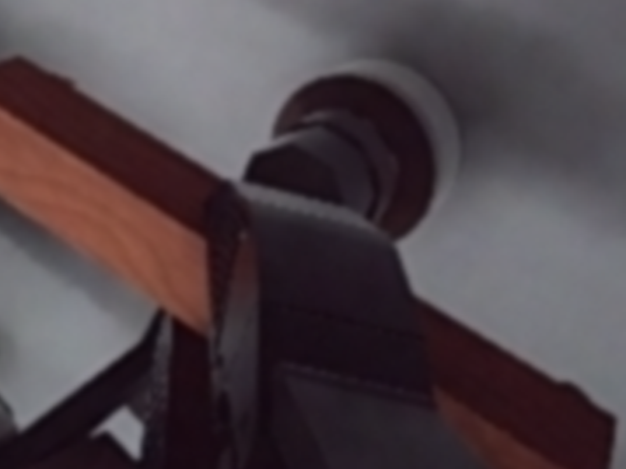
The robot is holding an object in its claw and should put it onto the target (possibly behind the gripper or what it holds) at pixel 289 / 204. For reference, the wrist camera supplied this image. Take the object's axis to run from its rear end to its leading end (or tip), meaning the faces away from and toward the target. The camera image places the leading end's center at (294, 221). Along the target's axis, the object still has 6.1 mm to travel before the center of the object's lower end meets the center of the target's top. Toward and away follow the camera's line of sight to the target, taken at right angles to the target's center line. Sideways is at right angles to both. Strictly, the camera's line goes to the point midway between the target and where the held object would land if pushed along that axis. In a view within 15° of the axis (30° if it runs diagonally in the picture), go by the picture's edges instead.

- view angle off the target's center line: 32.8°
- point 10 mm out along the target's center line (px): (271, 217)
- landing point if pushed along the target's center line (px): (304, 213)
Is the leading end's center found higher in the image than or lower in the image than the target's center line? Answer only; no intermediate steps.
lower
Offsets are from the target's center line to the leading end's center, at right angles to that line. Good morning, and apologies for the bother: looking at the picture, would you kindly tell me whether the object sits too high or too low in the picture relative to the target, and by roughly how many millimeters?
Too low, by 4 mm
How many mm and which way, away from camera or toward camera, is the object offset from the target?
2 mm toward the camera.
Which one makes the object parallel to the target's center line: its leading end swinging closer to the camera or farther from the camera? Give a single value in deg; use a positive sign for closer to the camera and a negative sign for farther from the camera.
0.7
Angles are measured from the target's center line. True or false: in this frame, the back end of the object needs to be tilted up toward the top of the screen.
True
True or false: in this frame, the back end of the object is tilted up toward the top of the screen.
False
